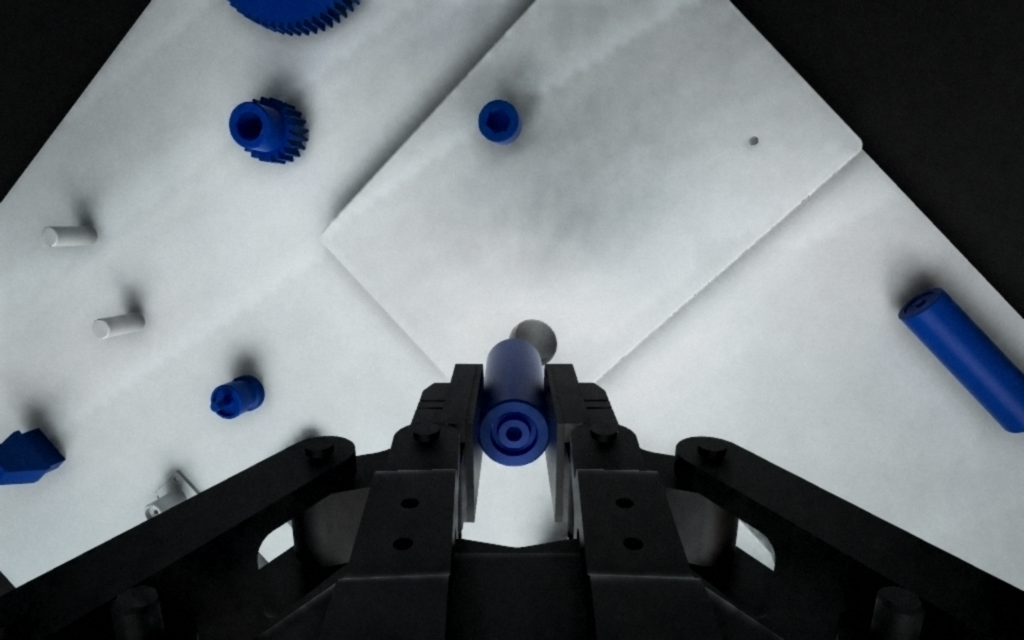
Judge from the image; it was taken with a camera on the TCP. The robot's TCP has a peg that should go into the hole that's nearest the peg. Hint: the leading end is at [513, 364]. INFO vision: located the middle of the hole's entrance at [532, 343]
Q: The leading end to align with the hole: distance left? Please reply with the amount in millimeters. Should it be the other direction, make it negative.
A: -0.5

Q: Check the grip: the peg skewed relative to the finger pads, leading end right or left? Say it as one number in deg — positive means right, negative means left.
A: 0

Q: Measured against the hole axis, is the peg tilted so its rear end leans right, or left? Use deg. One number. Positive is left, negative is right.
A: -10

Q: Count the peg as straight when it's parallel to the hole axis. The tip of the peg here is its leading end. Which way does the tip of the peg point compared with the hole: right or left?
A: Left

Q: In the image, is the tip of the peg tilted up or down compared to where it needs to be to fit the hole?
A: up

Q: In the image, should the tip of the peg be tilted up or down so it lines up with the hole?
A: down

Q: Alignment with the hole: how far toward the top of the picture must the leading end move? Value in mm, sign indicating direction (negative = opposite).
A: 0.1
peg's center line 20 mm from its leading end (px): [513, 388]
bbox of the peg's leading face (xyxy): [486, 338, 541, 390]
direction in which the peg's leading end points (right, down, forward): [0.00, -0.25, 0.97]

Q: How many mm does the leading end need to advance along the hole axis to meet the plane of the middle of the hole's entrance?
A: Unclear from nearly end-on: about 29 to 52 mm. A side view would help.
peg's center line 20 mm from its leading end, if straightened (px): [500, 380]
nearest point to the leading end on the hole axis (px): [515, 364]
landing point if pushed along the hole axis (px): [531, 343]
